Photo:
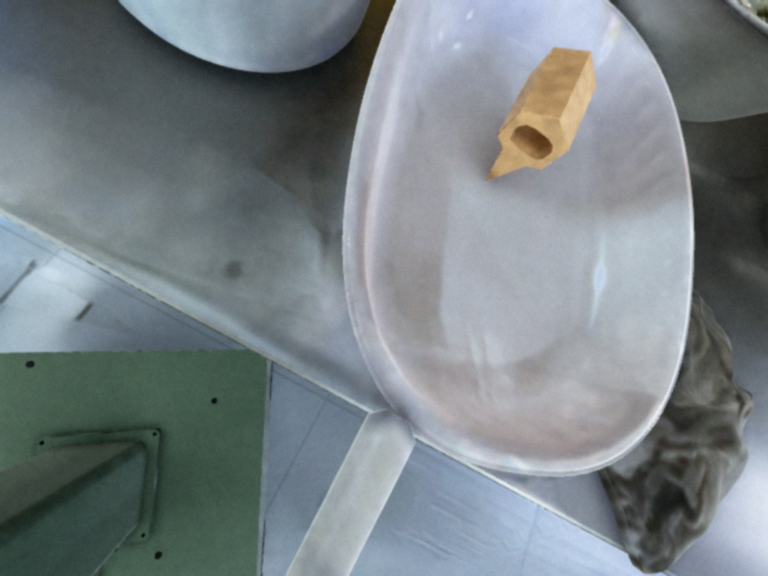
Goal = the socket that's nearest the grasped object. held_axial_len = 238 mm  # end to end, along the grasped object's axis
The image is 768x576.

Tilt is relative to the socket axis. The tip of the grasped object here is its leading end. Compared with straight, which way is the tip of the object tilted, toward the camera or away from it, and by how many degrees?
Toward the camera, 2°
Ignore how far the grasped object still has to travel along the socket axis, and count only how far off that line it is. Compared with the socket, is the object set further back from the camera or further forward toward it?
Further forward
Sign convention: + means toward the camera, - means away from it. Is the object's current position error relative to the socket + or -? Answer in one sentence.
The error is +.
